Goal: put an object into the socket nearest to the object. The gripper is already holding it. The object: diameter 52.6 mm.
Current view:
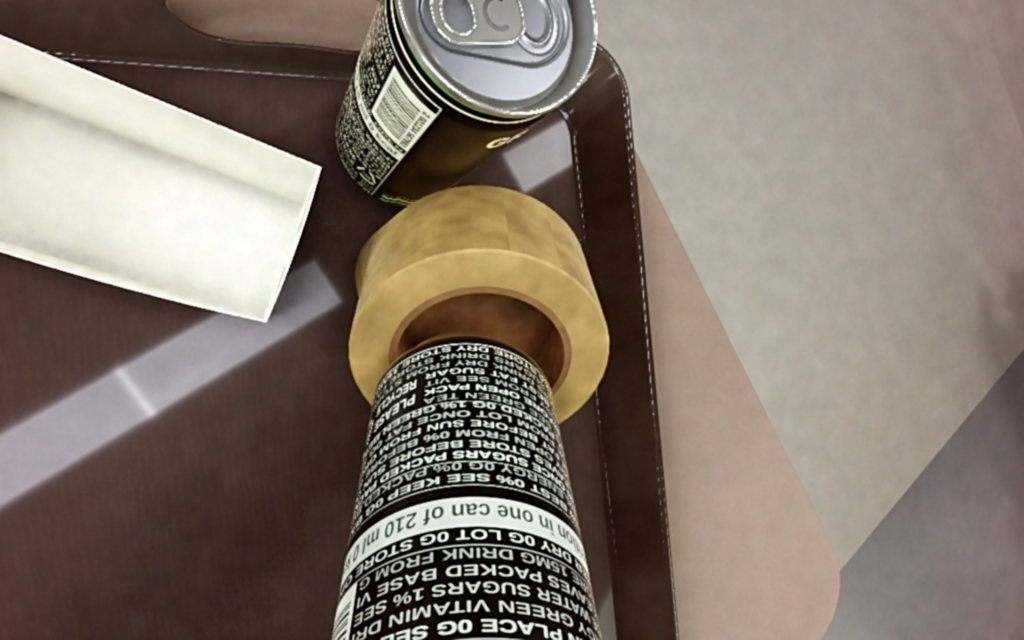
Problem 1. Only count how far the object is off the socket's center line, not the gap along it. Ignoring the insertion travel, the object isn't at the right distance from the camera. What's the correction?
Bring it closer to the camera.
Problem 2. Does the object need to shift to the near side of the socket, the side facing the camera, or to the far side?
near
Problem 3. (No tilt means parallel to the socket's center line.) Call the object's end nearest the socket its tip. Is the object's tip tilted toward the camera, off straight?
No.
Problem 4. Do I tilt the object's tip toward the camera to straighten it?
Yes.
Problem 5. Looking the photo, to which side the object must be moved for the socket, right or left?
Right
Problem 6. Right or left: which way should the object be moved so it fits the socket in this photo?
right
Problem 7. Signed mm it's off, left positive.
5.7 mm
